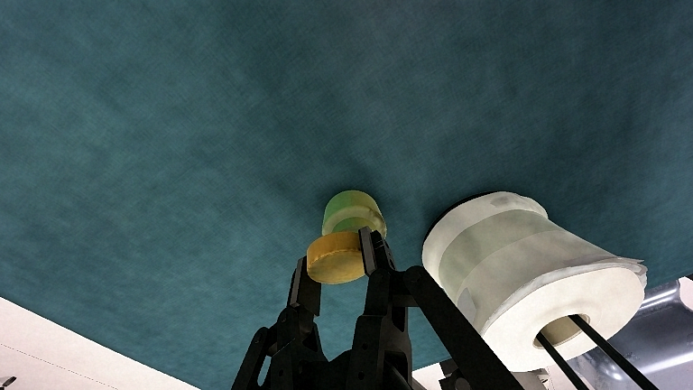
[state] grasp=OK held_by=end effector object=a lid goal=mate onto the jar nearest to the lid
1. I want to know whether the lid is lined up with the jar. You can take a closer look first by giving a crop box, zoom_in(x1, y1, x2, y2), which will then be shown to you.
zoom_in(280, 170, 420, 310)
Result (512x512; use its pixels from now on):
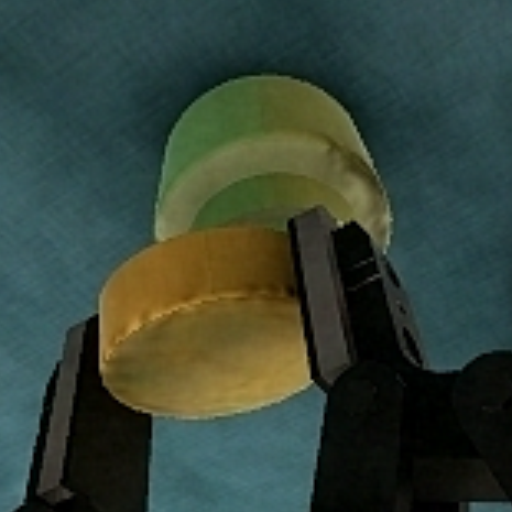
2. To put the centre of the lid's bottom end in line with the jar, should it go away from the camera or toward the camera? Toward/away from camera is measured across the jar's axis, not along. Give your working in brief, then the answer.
Leading end at (215, 295), jar at (279, 284)
Gap along the axis ≈ 11.4 mm
Pushed straight on, it lands at (214, 259)
Its miss has a component of 29.7 px toward the camera
Scale that way ≈ 3.57 px/mm
Offset = 29.7 / 3.57 = 8.3 mm
Answer: away
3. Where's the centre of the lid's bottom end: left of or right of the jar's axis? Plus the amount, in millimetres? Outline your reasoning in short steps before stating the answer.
Leading end at (215, 295), jar at (279, 284)
Gap along the axis ≈ 11.4 mm
Pushed straight on, it lands at (214, 259)
Its miss has a component of 62.7 px left
Scale that way ≈ 4.53 px/mm
Offset = 62.7 / 4.53 = 13.8 mm
Answer: 13.8 mm left
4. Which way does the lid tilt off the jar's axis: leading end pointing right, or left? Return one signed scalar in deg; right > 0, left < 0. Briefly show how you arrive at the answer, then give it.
Leading end at (215, 295)
10 mm back along its center line: (222, 340)
If it were straight, that would be at (216, 331)
The difference has a component of 5.0 px right
At about 5.16 px/mm, that's 5.0 / 5.16 = 1.0 mm
Its rear end leans asin(1.0 / 10) = 6° that way, so its leading end points left
Answer: -6
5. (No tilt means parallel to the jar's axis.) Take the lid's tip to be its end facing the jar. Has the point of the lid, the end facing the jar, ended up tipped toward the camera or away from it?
Toward the camera
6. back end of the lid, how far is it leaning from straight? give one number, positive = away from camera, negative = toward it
+18°
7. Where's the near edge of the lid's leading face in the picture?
(210, 227)
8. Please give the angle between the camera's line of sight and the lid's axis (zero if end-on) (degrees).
59
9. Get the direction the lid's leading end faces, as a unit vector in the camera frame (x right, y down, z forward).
[-0.16, -0.68, 0.71]
